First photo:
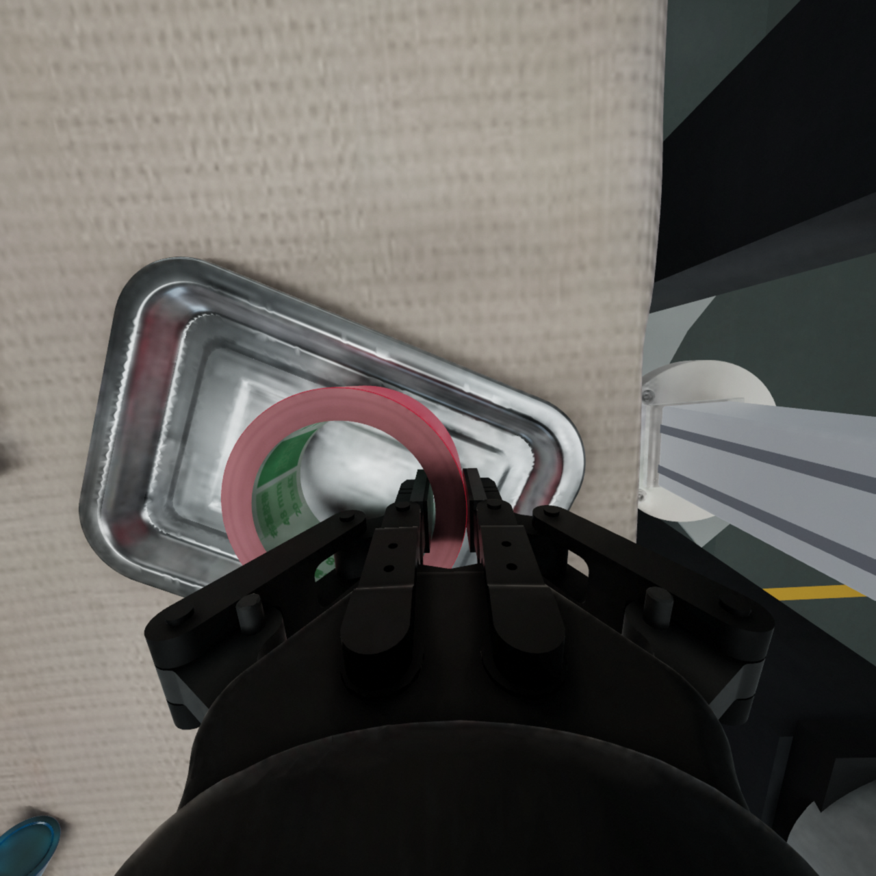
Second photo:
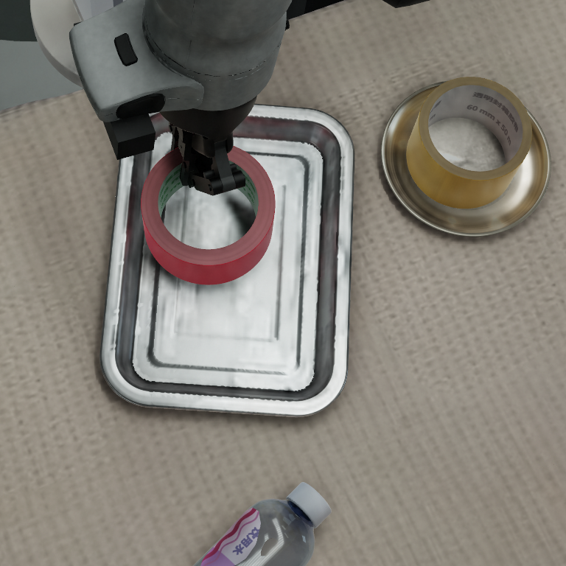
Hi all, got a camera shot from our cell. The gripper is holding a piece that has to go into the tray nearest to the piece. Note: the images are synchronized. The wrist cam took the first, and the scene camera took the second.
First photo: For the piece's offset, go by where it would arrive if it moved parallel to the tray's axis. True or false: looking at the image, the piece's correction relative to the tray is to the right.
False
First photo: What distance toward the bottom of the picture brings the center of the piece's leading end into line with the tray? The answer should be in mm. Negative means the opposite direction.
11.2
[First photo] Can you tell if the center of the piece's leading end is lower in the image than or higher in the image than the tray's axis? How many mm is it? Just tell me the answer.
11.2 mm higher
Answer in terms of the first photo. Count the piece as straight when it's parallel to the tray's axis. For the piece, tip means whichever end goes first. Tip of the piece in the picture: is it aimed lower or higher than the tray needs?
lower
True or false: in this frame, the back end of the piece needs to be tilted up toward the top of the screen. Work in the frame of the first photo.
False
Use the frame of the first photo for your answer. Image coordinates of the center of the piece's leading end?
[368, 479]
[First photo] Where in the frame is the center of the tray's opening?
[325, 496]
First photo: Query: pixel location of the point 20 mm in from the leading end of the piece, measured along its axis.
[359, 491]
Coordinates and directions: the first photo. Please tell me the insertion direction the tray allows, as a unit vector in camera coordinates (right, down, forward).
[0.01, -0.20, 0.98]
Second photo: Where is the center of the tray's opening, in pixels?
[232, 249]
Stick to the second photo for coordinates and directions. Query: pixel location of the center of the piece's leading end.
[208, 224]
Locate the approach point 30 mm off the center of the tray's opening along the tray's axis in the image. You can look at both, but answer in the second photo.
[233, 235]
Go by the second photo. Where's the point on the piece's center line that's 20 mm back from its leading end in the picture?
[208, 214]
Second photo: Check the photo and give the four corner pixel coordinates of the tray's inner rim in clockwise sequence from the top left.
[139, 107], [341, 123], [331, 402], [112, 388]
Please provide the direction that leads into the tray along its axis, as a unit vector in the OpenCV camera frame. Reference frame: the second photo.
[-0.08, 0.34, 0.94]
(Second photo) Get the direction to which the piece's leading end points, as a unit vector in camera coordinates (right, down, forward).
[-0.05, 0.32, 0.95]
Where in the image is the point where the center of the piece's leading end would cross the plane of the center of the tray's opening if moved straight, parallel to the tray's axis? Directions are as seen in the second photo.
[208, 225]
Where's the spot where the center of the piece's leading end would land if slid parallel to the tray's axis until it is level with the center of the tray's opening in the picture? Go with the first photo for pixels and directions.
[369, 477]
